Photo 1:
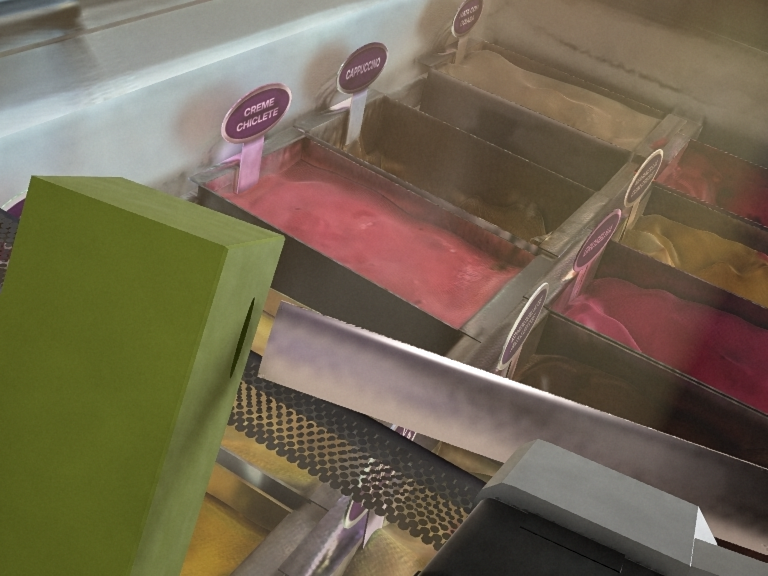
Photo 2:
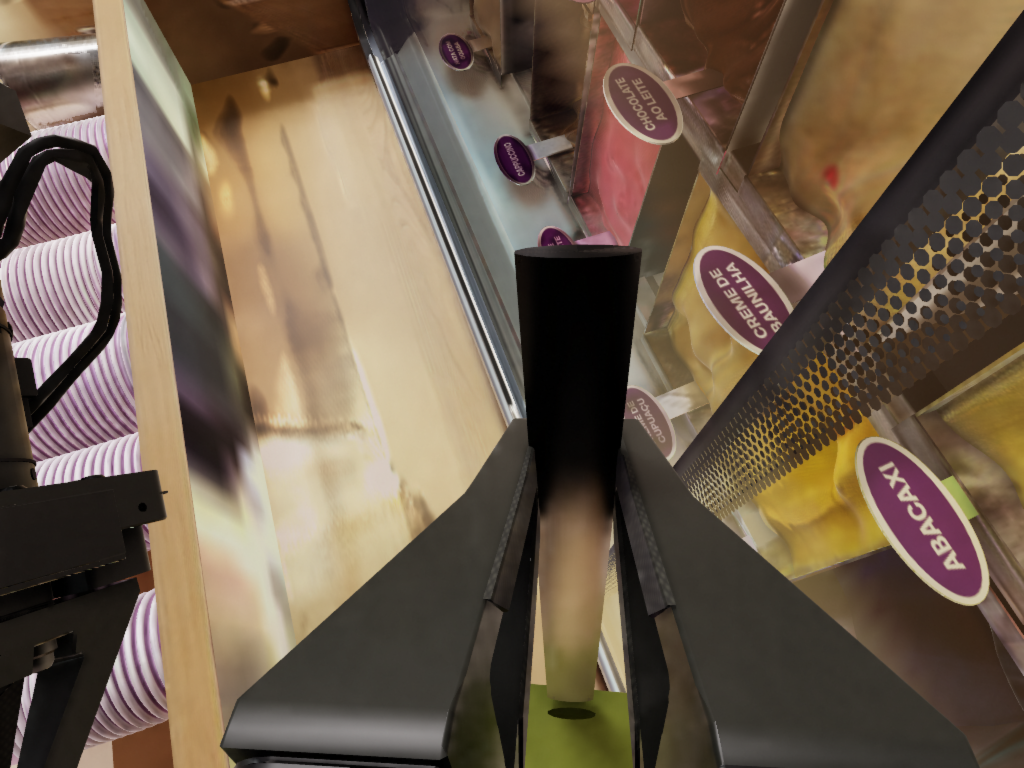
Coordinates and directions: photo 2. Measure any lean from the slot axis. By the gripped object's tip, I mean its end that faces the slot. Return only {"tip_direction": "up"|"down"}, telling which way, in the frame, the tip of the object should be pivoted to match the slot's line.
{"tip_direction": "up"}
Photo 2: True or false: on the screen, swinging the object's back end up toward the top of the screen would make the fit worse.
True
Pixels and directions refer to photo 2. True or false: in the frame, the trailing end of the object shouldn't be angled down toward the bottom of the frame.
False
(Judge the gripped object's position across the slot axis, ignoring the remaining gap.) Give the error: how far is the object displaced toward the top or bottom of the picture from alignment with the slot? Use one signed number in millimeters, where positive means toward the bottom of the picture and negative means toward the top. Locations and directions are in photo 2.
-4.6 mm
